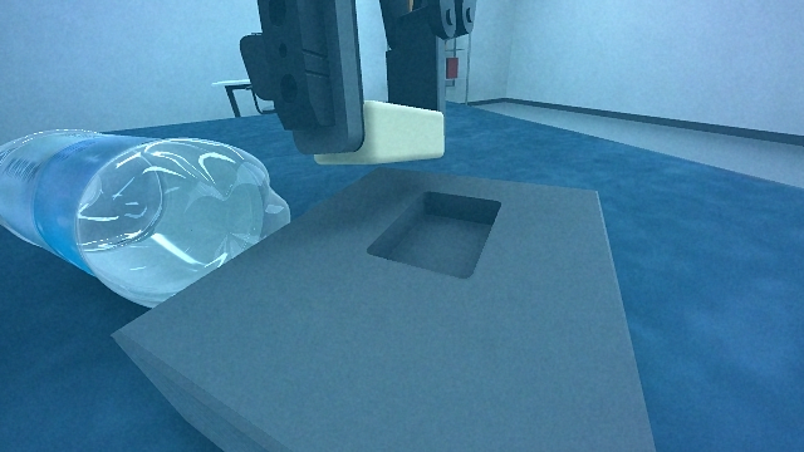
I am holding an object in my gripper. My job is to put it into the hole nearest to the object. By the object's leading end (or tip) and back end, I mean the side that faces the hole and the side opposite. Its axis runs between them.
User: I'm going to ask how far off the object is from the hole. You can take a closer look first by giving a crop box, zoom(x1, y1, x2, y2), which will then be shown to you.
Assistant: zoom(250, 0, 630, 380)
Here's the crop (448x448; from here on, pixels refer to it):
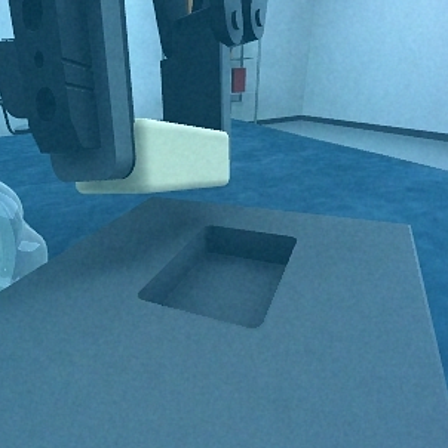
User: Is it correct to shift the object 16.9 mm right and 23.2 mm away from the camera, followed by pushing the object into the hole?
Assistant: Not yet. That move goes the wrong way. Tilt the object's back end 15 degrees towards the camera, pivoting on its leading end. Turn it 9 degrees counterclockwise, as seen from its back end. Move the object 16.9 mm right and 23.2 mm towards the camera. Then push it straight in.
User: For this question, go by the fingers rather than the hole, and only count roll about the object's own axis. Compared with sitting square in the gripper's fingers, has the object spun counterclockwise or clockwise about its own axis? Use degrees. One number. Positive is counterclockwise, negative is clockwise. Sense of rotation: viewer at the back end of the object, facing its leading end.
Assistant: -1
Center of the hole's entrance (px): [226, 263]
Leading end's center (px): [159, 189]
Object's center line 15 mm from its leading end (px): [155, 134]
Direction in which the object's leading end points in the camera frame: [0.04, 0.96, 0.26]
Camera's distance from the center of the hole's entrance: 8.2 cm
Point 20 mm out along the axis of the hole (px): [227, 184]
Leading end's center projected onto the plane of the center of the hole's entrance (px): [162, 228]
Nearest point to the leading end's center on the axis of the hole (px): [226, 217]
